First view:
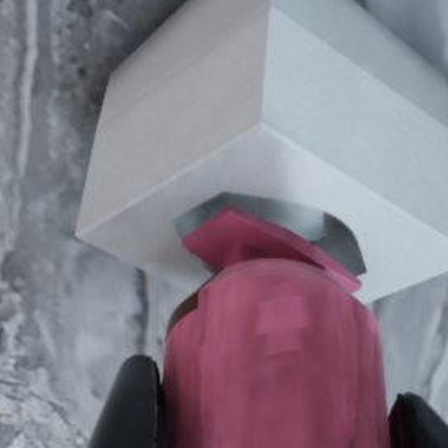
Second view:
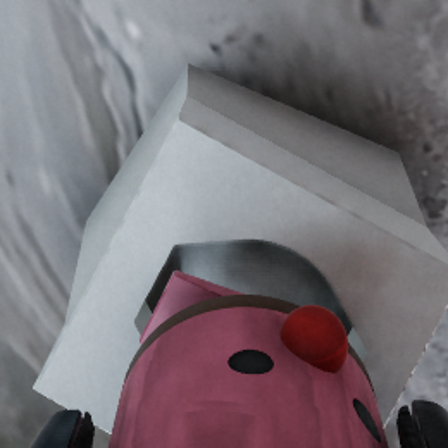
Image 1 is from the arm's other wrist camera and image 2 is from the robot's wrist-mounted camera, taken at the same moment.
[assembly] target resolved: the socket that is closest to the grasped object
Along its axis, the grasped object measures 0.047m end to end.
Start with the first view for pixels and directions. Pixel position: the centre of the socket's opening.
[270, 247]

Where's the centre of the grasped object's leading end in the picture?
[273, 255]

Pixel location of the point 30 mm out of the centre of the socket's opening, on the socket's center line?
[259, 421]

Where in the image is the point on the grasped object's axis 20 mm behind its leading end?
[272, 360]

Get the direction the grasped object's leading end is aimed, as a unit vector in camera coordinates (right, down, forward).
[0.07, -0.71, 0.71]

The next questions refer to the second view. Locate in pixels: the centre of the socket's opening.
[249, 337]

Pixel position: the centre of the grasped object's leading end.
[246, 343]

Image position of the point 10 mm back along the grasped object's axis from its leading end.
[247, 386]

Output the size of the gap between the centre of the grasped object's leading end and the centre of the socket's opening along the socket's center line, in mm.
1.6

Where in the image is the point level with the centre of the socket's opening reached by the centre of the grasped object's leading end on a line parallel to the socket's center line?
[246, 339]

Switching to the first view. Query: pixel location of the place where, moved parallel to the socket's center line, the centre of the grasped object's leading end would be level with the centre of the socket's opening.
[273, 246]

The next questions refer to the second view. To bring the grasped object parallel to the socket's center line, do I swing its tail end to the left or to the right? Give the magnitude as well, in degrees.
1 degree right

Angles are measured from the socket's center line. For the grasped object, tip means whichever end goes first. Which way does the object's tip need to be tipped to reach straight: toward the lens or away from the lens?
Away from the lens, by 8°.

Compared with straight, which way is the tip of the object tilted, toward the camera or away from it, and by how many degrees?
Toward the camera, 8°
